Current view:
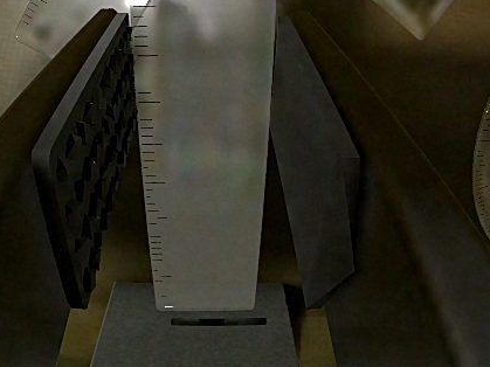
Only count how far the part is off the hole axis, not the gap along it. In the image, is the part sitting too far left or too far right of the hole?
Left
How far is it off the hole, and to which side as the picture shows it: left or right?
4 mm to the left
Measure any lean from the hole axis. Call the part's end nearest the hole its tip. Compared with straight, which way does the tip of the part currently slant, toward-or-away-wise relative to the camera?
Away from the camera
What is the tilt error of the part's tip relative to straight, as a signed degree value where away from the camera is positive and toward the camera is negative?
+9°
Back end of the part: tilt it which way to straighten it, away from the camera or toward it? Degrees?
Away from the camera, 9°
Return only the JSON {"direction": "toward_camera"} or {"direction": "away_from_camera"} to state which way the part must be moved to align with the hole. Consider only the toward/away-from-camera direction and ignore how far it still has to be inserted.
{"direction": "away_from_camera"}
